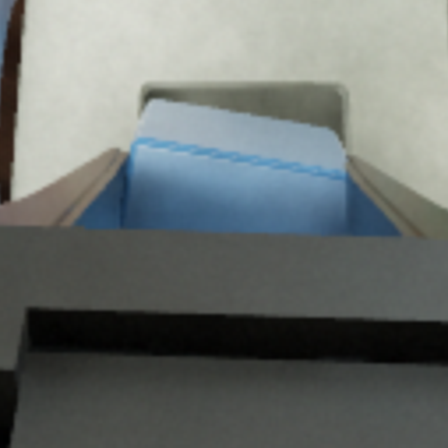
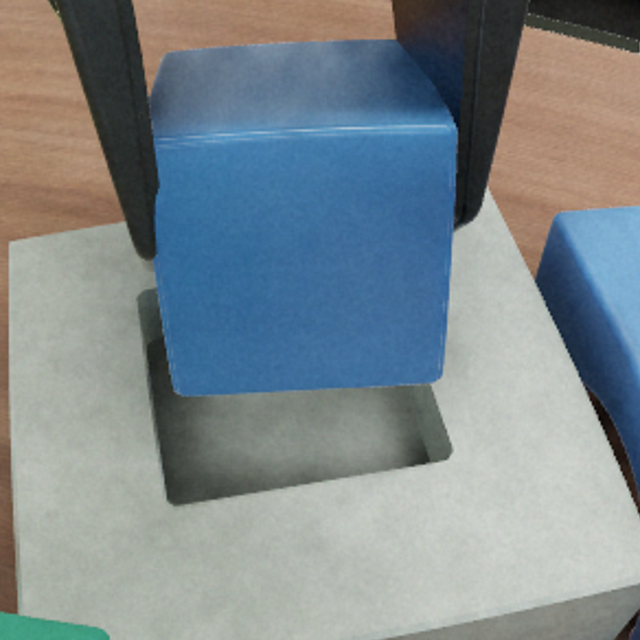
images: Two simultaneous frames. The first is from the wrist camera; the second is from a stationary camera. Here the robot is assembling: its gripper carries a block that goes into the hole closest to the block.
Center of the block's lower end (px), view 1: (227, 212)
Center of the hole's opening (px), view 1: (244, 194)
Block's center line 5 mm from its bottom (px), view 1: (227, 221)
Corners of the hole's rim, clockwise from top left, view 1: (139, 81), (348, 82), (358, 316), (132, 315)
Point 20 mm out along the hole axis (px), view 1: (247, 190)
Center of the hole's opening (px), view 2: (285, 368)
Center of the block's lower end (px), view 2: (303, 318)
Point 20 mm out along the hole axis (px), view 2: (284, 248)
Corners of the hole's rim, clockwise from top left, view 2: (135, 291), (383, 255), (456, 459), (164, 508)
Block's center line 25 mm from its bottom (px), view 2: (293, 118)
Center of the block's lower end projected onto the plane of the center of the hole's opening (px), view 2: (302, 348)
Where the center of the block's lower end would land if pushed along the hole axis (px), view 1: (227, 212)
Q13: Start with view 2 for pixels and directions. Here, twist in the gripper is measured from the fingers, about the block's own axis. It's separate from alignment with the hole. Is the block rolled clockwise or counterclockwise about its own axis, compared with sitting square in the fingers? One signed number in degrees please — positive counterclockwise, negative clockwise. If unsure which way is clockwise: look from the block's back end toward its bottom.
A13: -8
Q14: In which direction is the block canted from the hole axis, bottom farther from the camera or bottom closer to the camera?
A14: Closer
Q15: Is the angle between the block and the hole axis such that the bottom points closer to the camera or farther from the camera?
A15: Closer
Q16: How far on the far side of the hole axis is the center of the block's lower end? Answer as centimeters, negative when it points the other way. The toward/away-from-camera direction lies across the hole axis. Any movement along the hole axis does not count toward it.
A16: 0.3
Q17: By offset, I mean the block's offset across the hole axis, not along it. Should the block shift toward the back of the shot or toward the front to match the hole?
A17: Toward the front
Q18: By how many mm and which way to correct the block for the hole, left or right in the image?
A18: 2 mm left
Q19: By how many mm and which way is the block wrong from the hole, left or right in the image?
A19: 2 mm right
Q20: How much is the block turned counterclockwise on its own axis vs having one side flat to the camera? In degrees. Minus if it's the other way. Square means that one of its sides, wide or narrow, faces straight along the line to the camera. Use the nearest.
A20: 1
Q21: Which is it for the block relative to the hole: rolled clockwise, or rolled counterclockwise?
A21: Clockwise
